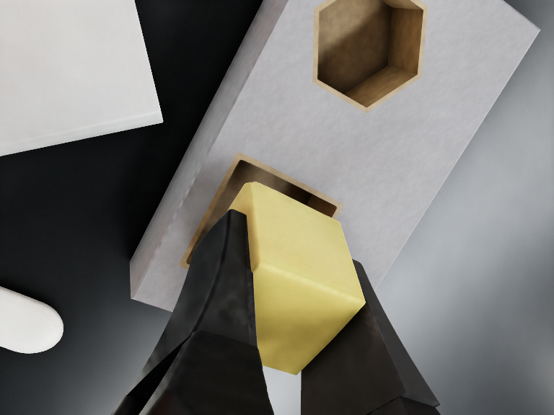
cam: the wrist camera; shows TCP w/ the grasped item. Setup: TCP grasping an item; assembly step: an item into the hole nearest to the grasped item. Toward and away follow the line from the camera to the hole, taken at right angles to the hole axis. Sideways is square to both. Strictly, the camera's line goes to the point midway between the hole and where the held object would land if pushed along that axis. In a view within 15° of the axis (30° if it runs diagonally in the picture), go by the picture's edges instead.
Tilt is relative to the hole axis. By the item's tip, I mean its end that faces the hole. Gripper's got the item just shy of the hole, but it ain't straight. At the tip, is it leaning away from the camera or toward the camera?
Toward
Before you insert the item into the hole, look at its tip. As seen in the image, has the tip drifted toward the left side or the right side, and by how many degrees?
The right side, 13 degrees
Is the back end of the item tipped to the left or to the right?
left
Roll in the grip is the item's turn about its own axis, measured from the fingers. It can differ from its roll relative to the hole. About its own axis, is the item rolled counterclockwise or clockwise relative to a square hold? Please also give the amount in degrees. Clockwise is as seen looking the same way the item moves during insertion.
Counterclockwise, 1°
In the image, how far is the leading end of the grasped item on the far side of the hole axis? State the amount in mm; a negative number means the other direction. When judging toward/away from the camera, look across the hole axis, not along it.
-0.9
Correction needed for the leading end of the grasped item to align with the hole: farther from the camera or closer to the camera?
Farther
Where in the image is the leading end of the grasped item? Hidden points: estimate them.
(267, 239)
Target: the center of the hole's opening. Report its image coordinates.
(262, 234)
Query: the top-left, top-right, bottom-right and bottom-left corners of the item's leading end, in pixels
(248, 177), (342, 220), (282, 291), (192, 258)
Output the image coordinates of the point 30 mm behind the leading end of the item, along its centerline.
(278, 309)
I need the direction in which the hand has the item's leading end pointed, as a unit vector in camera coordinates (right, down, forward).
[-0.12, -0.59, 0.80]
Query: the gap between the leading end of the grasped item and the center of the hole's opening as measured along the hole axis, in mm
5.5 mm
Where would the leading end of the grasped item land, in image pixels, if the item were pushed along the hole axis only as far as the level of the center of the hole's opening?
(263, 232)
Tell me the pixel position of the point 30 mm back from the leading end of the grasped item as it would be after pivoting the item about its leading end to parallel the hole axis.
(294, 286)
